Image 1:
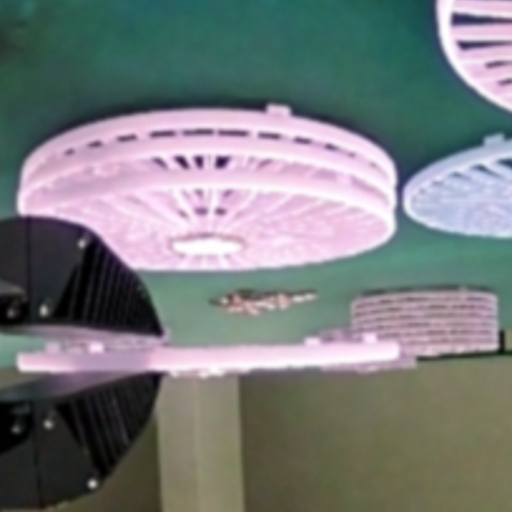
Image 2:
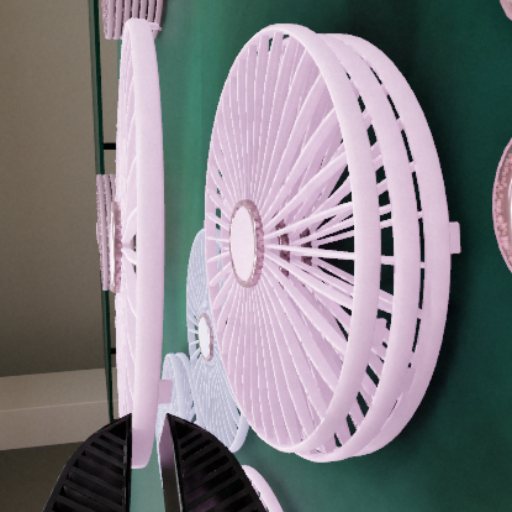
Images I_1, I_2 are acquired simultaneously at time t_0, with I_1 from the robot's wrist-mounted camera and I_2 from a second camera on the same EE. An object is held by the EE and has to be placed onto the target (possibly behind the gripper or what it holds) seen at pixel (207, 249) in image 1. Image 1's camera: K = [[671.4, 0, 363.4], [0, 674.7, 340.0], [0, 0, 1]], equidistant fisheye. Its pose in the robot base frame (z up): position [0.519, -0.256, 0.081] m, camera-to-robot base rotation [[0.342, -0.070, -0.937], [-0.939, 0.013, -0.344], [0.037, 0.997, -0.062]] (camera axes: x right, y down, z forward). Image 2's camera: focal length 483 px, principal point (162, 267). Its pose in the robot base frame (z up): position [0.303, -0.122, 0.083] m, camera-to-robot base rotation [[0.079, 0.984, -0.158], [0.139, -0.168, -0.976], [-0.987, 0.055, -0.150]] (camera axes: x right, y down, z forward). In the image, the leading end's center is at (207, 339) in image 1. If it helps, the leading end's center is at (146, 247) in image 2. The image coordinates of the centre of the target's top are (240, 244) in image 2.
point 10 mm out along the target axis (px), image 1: (207, 275)
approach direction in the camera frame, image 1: [-0.04, -1.00, 0.06]
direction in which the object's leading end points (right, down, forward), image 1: [-0.03, -1.00, 0.00]
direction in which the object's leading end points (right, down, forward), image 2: [0.99, 0.00, 0.13]
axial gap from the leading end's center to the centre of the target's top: 34.0 mm
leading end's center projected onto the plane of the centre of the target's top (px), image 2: (240, 242)
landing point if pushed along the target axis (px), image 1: (206, 249)
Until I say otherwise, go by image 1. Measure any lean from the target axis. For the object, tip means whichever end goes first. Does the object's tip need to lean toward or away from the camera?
It needs to lean away from the camera.
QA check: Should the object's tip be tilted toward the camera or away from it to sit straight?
The tip should be tilted 3° away from the camera.
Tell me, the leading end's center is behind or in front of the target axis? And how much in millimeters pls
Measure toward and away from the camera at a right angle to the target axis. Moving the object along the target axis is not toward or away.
behind, 0.4 mm
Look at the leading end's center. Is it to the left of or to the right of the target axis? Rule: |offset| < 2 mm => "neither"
neither
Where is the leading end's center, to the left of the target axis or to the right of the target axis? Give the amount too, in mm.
left, 0.2 mm
